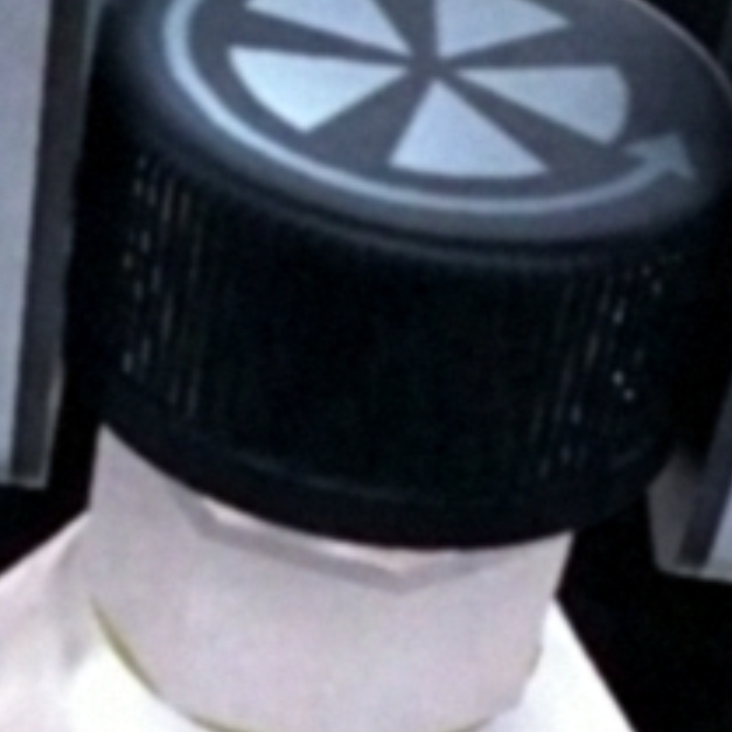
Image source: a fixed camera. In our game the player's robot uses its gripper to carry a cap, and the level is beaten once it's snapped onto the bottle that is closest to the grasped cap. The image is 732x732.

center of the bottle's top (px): (359, 410)
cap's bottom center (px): (372, 351)
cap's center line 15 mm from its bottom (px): (426, 88)
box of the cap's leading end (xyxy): [53, 178, 682, 554]
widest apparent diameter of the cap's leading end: 639 px
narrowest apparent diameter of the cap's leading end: 360 px
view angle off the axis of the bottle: 48.5°
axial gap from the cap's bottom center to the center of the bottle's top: 4.2 mm
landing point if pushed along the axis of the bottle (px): (358, 412)

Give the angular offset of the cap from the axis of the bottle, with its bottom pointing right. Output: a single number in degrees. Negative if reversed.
1.0

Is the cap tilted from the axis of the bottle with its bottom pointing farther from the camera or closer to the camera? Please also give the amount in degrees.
closer, 6.1°

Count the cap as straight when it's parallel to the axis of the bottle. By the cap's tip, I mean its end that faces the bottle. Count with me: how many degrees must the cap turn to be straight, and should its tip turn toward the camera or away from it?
6.1 degrees, away from the camera.
